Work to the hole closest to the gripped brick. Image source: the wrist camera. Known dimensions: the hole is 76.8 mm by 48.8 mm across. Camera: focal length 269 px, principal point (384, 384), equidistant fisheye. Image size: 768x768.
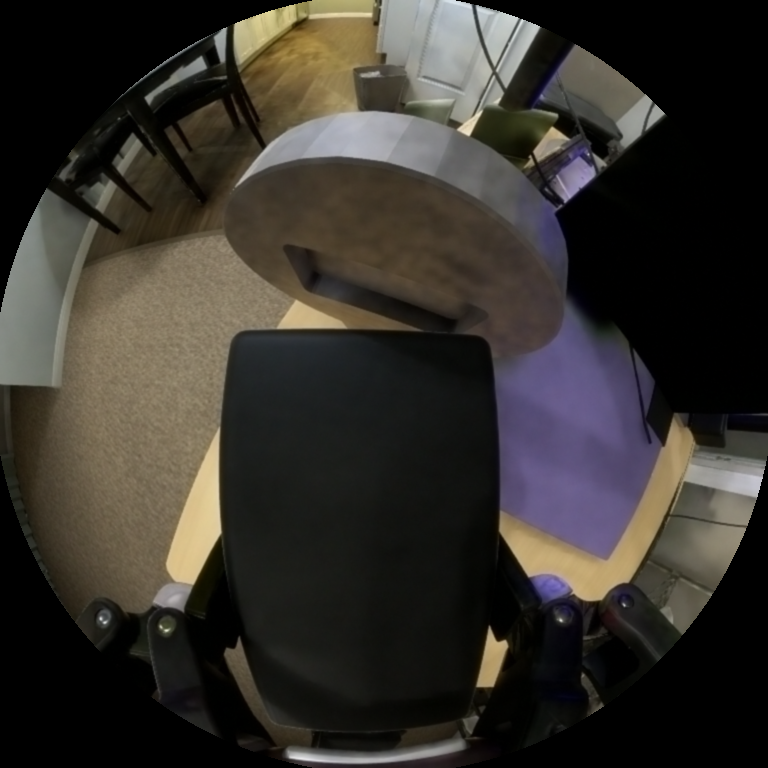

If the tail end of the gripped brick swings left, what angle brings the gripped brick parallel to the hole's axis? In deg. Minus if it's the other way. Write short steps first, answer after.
Leading end at (360, 353)
50 mm back along its center line: (359, 505)
If it were straight, that would be at (315, 489)
The difference has a component of 44.1 px right
At about 3.0 px/mm, that's 44.1 / 3.0 = 14.7 mm
Its tail end leans asin(14.7 / 50) = 17° that way, so its leading end points left
=> +17

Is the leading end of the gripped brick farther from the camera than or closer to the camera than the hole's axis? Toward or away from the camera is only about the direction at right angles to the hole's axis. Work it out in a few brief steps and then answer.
Leading end at (360, 353), hole at (380, 297)
Gap along the axis ≈ 26.3 mm
Pushed straight in, it lands at (385, 285)
Its miss has a component of 12.4 px closer to the camera
Scale that way ≈ 0.96 px/mm
Offset = 12.4 / 0.96 = 12.9 mm
=> Closer

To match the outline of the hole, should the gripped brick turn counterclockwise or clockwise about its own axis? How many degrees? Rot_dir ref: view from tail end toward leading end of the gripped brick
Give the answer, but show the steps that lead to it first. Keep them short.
Across its leading end, its midline runs from (258, 353) to (461, 356)
Matched to the hole, that would run from (258, 352) to (460, 357)
So it's rolled about 1° counterclockwise
=> Clockwise, 1°

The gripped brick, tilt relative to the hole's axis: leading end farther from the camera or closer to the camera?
Farther
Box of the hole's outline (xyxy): [279, 241, 494, 340]
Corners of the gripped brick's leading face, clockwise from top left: (233, 326), (488, 331), (443, 373), (276, 370)
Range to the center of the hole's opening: 11.0 cm
